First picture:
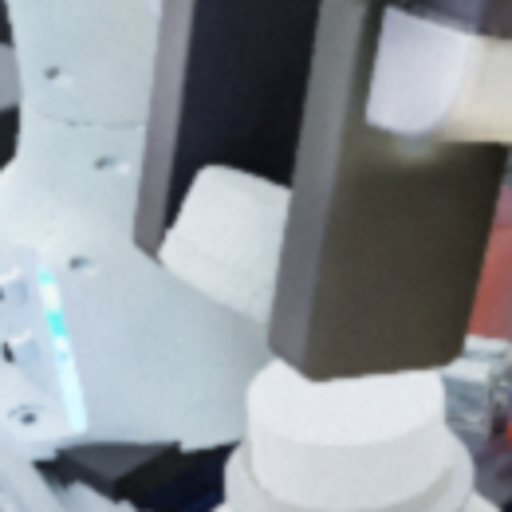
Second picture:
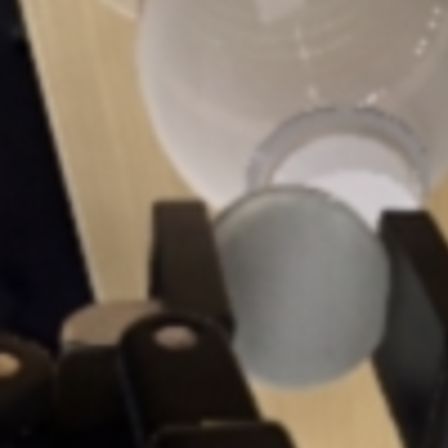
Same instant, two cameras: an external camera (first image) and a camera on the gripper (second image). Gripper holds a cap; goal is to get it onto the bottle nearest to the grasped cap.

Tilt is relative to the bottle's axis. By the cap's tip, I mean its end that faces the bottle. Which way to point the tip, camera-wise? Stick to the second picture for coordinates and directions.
Toward the camera.

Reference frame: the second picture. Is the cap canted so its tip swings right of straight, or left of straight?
Left

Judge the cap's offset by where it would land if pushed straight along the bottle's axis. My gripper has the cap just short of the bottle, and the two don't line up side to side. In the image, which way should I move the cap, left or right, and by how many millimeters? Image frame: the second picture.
Right, 9.9 mm
